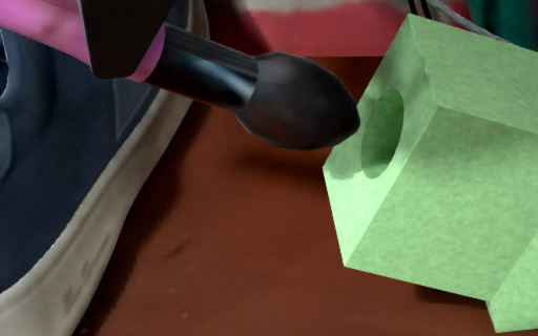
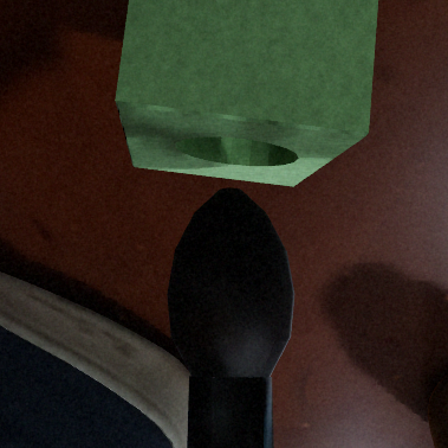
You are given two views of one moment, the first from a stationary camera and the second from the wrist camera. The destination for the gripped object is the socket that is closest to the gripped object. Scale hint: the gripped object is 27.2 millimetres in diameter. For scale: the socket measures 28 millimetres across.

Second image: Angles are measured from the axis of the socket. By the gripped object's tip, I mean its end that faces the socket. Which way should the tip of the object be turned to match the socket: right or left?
Right

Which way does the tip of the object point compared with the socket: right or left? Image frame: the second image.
Left

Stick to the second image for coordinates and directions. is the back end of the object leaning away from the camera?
no

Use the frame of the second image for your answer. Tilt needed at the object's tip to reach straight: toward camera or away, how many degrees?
Toward, 7.6°
